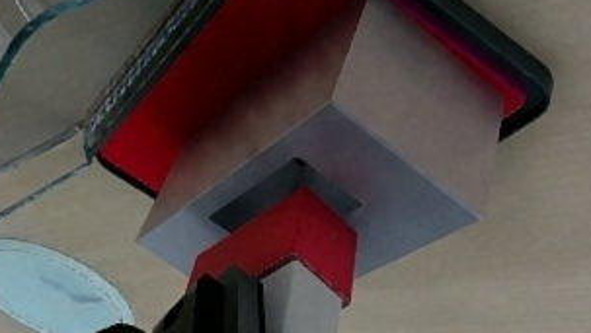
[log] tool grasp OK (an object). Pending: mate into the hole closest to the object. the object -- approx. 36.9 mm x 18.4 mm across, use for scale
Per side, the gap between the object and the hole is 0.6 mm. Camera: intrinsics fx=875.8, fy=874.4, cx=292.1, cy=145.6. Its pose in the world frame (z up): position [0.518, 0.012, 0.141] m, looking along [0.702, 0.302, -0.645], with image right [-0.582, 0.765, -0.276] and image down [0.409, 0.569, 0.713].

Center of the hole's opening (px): x=281, y=211
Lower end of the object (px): x=275, y=245
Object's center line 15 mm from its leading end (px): x=265, y=291
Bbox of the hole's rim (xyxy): [207, 156, 363, 259]
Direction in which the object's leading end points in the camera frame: [0.13, -0.58, 0.80]
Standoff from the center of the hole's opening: 5.9 mm
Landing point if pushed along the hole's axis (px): x=282, y=226
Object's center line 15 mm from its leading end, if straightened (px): x=255, y=298
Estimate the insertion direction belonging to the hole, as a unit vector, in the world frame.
[0.00, 0.00, -1.00]
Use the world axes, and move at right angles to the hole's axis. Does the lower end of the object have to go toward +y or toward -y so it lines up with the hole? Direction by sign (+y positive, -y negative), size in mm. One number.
-3.6
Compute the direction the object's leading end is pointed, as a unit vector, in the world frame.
[0.25, 0.01, -0.97]
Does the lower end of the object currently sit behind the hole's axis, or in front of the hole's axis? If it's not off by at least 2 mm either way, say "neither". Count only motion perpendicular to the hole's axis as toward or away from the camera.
Behind
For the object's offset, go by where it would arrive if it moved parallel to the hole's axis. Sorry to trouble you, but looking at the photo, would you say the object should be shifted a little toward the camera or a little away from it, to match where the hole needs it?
toward
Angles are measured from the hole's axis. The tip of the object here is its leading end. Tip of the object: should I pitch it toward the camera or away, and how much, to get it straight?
Toward, 13.3°
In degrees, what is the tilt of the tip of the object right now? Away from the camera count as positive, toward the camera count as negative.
+13.3°
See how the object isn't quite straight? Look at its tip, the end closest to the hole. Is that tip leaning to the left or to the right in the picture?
Left
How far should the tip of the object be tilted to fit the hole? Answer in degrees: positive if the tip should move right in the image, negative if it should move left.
+5.4°
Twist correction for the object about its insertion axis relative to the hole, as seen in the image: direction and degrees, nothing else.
counterclockwise 7.2°
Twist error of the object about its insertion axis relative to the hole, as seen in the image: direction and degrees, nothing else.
clockwise 7.2°
